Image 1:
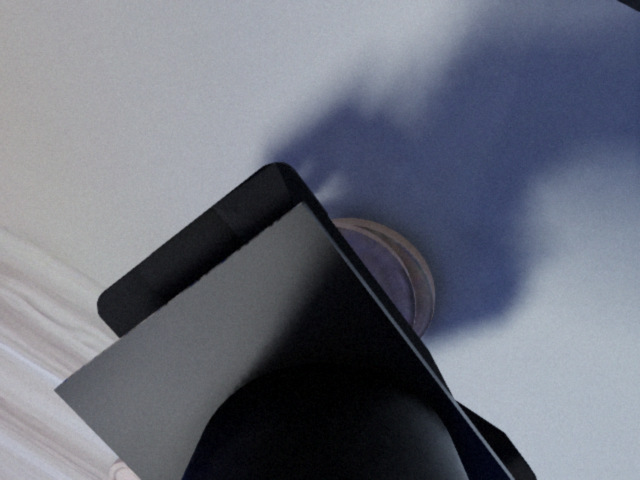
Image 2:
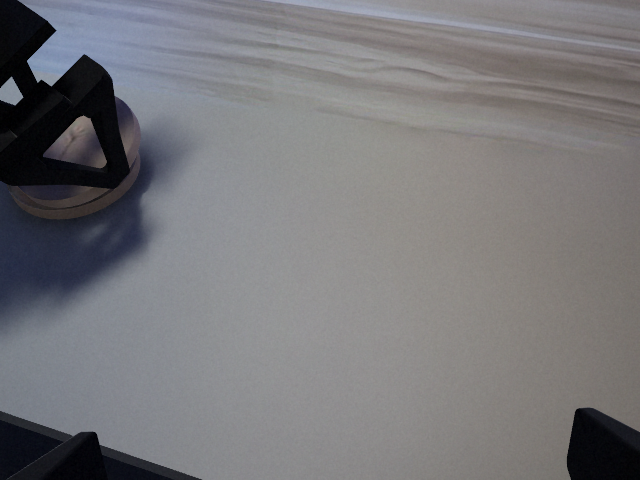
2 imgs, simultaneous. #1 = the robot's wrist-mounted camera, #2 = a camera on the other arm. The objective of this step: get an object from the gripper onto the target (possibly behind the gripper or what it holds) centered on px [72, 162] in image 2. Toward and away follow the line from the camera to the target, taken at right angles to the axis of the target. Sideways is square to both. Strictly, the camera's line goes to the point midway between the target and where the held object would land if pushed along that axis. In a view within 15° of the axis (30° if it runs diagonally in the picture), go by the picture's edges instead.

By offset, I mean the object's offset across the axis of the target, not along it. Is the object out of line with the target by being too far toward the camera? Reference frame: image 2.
Yes

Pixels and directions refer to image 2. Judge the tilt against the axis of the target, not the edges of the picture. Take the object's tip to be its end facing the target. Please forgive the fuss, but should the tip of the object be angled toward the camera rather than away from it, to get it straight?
Yes

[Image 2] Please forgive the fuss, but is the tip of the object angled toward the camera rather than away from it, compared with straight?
No

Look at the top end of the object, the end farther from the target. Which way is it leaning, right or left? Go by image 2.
Left

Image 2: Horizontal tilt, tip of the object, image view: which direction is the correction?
Left

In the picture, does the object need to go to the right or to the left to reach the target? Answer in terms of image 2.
It needs to go to the left.
